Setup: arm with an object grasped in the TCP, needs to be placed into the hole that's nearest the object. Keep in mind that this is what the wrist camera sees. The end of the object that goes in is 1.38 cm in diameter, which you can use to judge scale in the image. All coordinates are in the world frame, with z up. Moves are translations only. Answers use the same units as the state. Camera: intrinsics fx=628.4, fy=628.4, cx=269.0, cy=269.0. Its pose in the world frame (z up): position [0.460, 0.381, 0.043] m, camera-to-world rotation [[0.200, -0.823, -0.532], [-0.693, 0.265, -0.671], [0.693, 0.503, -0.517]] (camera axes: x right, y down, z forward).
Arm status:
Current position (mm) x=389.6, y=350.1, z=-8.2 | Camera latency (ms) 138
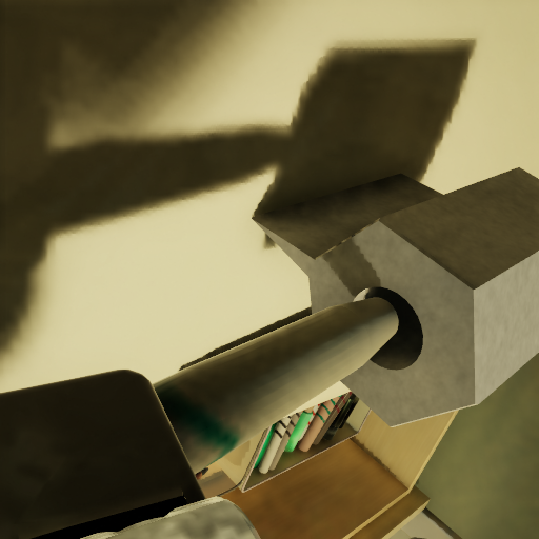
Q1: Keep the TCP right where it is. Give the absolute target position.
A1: x=389.6, y=350.1, z=-8.2

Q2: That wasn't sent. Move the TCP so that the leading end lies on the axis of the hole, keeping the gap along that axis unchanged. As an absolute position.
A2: x=386.4, y=350.1, z=-7.5
